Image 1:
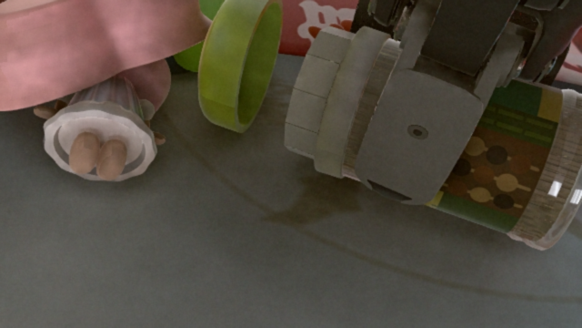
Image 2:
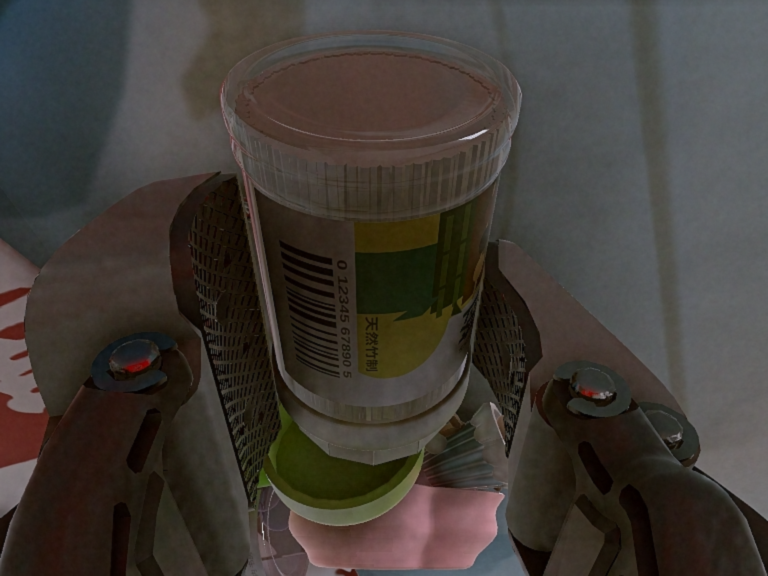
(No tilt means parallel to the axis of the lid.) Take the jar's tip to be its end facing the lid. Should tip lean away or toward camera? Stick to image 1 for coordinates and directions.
toward
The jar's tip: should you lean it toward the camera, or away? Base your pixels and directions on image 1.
toward
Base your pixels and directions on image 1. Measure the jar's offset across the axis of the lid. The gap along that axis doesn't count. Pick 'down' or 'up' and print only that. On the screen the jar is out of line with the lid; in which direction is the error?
down
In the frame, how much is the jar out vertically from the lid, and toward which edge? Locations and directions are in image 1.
2.8 mm, toward the bottom edge
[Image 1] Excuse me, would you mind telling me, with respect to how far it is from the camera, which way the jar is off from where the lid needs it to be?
Too near the camera
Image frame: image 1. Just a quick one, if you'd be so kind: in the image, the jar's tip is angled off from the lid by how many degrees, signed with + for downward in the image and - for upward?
-2°
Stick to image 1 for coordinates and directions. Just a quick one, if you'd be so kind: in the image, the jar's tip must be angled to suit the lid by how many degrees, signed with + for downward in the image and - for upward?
+2°
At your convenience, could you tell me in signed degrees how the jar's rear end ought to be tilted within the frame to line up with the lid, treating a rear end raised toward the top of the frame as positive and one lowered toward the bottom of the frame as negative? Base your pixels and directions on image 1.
+2°
